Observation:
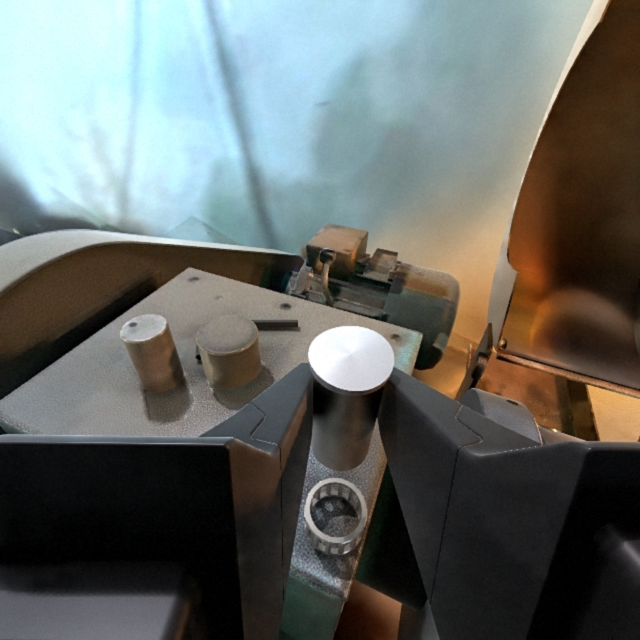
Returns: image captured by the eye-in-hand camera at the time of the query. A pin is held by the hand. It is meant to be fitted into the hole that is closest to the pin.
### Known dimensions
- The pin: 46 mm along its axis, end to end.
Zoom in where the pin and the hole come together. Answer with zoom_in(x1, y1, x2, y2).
zoom_in(180, 260, 470, 550)
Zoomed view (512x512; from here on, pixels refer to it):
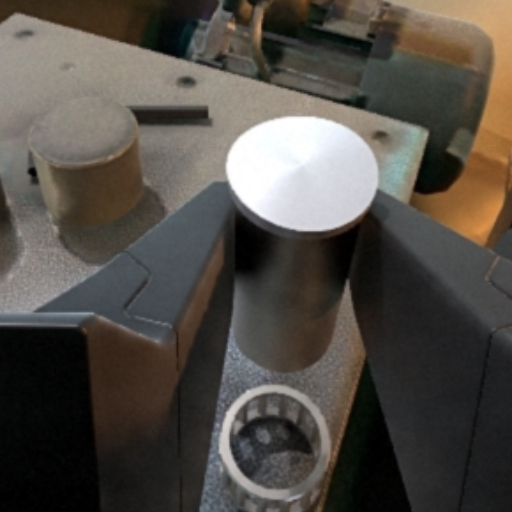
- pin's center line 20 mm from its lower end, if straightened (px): x=290, y=260
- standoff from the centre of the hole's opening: 34.9 mm
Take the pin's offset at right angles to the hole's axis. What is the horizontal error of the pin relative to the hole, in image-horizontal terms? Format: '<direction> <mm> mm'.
left 1.9 mm
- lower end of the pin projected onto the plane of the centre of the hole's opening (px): x=271, y=405
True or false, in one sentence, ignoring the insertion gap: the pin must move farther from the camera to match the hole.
False, it must not move farther from the camera.
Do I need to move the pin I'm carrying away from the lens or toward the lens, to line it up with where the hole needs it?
I need to move it toward the lens.
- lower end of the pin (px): x=282, y=323
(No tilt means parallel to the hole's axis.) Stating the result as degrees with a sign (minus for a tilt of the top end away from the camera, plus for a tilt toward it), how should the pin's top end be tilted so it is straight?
-3°
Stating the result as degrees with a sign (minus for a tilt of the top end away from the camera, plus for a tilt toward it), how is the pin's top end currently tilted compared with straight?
+3°
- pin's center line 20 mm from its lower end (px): x=289, y=265
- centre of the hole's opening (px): x=275, y=438
